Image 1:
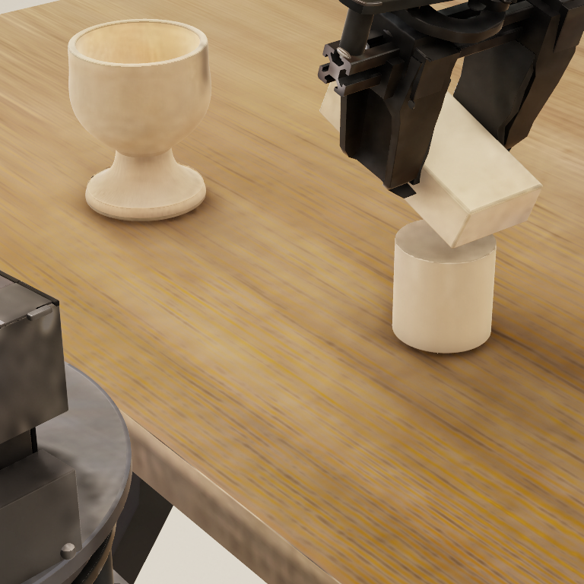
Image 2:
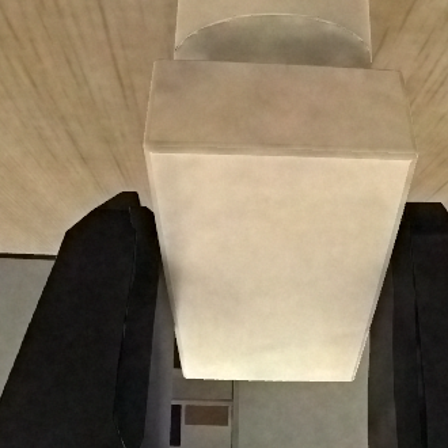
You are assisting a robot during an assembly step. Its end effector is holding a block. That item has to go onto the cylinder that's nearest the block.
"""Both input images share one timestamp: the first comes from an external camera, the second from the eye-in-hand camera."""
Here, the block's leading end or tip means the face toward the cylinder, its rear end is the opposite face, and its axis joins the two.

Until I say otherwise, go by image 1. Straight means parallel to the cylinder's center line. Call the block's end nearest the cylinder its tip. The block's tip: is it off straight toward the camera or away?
Away, by 16°.
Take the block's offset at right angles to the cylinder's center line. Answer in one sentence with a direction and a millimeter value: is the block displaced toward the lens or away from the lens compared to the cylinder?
It is displaced 6.6 mm away from the lens.
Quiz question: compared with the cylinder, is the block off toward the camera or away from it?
Away from it
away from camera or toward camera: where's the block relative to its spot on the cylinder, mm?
away from camera, 6.6 mm
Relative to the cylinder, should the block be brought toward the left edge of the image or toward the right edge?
It should be brought toward the right edge.
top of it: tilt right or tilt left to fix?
left
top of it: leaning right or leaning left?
right
